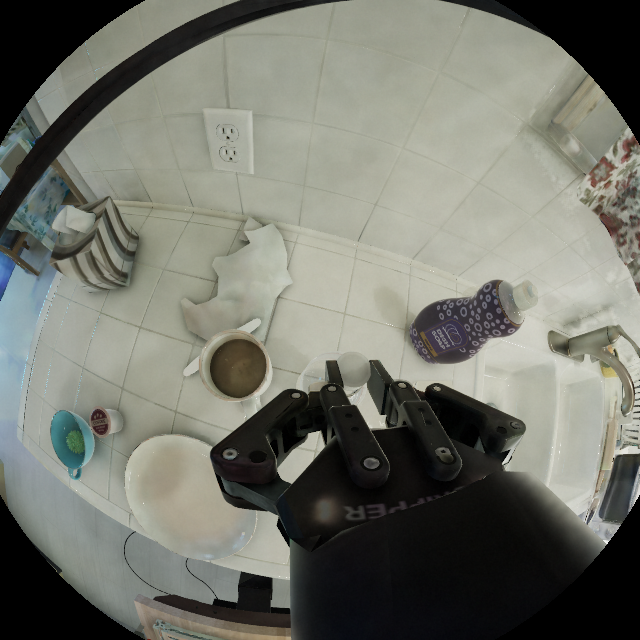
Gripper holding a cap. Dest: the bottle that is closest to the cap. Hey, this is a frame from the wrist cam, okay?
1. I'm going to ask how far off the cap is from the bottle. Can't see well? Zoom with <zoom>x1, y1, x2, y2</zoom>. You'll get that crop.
<zoom>300, 330, 400, 430</zoom>
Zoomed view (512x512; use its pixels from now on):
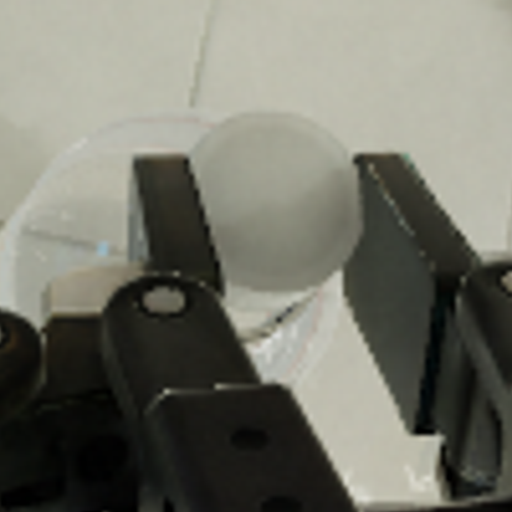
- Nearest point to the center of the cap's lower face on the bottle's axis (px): [268, 249]
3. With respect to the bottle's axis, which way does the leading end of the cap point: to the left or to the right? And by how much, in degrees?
Right, 3 degrees
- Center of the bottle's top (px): [246, 255]
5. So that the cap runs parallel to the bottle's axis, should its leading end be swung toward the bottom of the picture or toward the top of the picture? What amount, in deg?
Up, 7 degrees
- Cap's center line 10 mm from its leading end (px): [269, 204]
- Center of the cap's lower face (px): [255, 220]
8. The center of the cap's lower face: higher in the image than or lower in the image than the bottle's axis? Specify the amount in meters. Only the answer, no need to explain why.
Higher, 0.0041 m
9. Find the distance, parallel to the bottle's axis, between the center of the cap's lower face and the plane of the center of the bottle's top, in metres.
Unclear from nearly end-on: roughly 0.0080 to 0.0280 m. A side view would settle it.
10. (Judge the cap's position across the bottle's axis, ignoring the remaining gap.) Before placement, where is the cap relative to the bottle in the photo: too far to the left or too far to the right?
It's too far to the left.
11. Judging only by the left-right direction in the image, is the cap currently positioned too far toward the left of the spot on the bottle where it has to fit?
Yes
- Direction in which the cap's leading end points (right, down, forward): [-0.08, 0.41, 0.91]
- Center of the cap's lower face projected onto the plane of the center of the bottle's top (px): [233, 228]
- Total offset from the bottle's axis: 0.0045 m
